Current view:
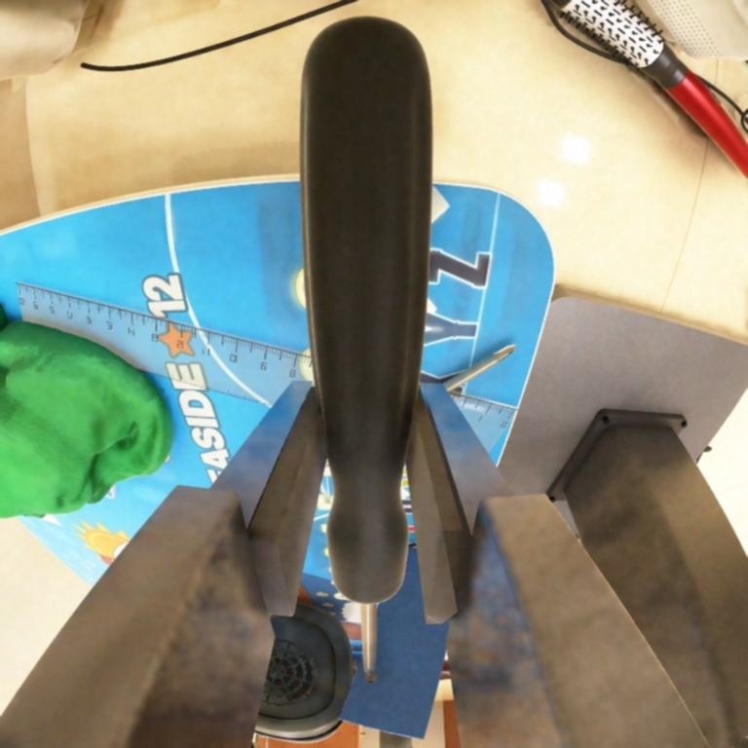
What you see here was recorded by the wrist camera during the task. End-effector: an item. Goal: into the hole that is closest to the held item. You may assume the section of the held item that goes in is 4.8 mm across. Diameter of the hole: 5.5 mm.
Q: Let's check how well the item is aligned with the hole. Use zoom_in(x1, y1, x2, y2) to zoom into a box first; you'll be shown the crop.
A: zoom_in(310, 640, 410, 740)
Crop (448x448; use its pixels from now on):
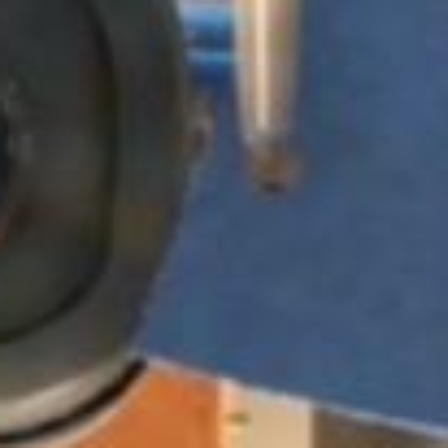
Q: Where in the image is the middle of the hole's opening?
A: (272, 167)
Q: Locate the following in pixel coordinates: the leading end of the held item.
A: (268, 149)
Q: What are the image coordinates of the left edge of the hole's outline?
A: (245, 166)
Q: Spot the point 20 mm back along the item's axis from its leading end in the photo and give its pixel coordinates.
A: (267, 71)
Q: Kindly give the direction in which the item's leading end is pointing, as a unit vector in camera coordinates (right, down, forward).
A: [0.00, 0.91, 0.41]
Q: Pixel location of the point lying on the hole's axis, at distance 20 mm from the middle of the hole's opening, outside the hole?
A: (274, 140)
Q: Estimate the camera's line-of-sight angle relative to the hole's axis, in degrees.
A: 8
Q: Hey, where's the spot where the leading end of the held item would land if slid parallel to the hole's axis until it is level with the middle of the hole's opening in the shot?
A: (266, 180)
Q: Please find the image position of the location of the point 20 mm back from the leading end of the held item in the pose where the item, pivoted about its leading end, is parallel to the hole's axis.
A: (270, 116)
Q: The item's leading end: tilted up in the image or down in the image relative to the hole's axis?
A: down
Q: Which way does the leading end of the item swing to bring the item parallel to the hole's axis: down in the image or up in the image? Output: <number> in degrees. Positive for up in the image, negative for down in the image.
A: 12
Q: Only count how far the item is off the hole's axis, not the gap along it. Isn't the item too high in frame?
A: No
